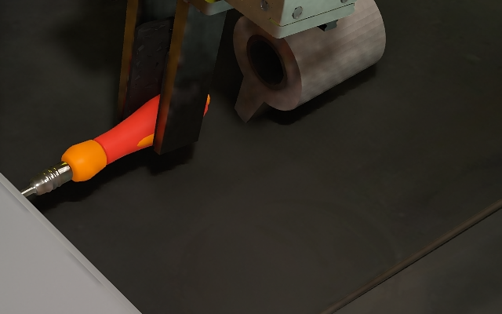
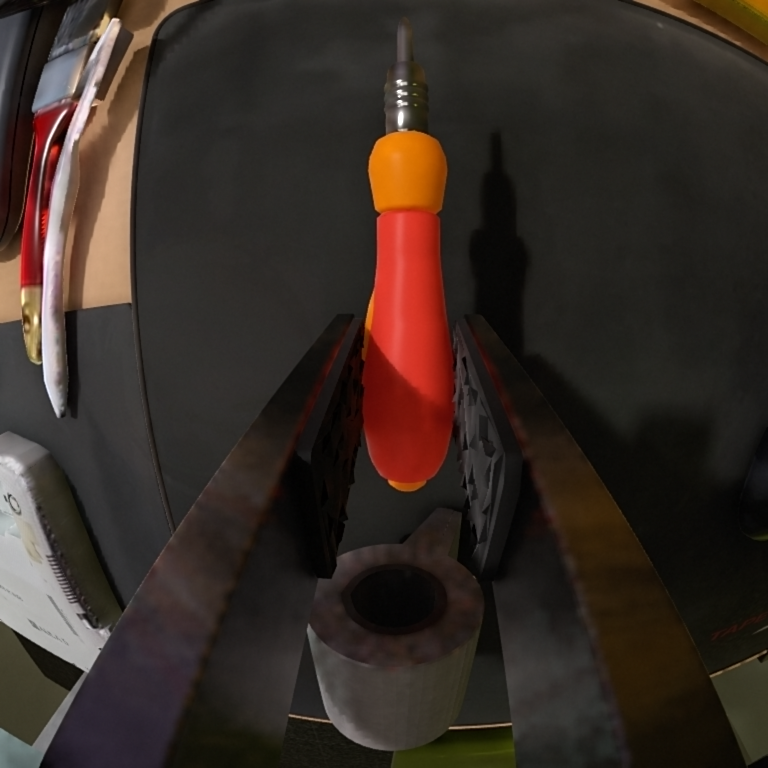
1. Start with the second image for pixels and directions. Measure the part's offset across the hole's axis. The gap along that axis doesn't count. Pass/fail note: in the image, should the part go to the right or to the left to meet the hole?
To the left
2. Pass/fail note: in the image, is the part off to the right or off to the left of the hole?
Off to the right
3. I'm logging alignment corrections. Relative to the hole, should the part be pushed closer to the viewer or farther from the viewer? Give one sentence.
It should be pushed closer to the viewer.
